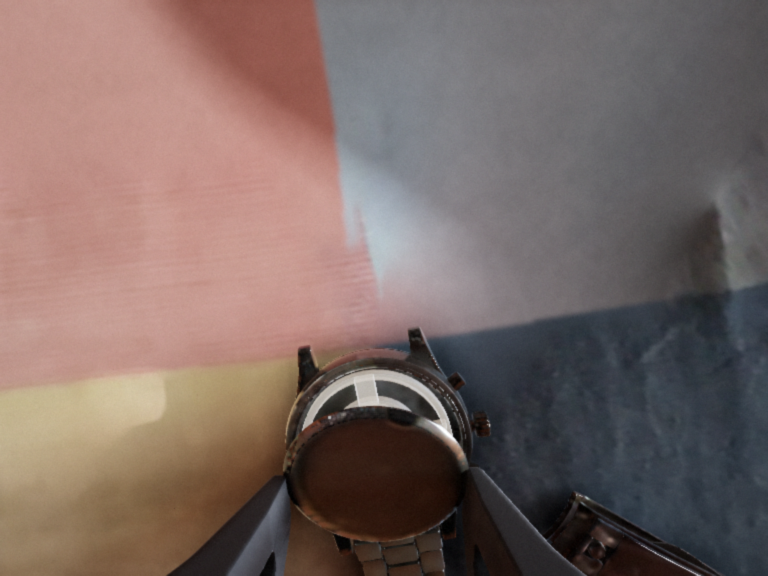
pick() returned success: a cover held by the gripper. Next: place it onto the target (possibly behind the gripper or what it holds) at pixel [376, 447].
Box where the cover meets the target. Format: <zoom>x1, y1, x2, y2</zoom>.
<zoom>180, 266, 490, 576</zoom>
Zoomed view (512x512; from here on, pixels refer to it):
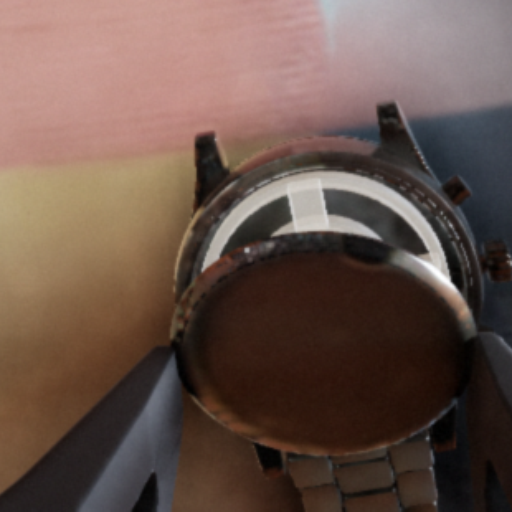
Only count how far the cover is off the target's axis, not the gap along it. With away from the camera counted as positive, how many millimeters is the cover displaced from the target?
1.0 mm
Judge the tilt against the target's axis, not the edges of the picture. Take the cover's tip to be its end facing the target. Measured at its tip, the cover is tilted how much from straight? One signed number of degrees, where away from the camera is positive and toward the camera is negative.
-18.3°
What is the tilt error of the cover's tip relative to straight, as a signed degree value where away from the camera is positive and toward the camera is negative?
-18.3°
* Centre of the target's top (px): [325, 299]
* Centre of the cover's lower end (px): [323, 345]
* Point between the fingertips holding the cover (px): [324, 374]
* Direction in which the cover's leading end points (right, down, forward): [0.02, -0.46, 0.89]
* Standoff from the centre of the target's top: 10.6 mm
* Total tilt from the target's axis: 18.3 degrees
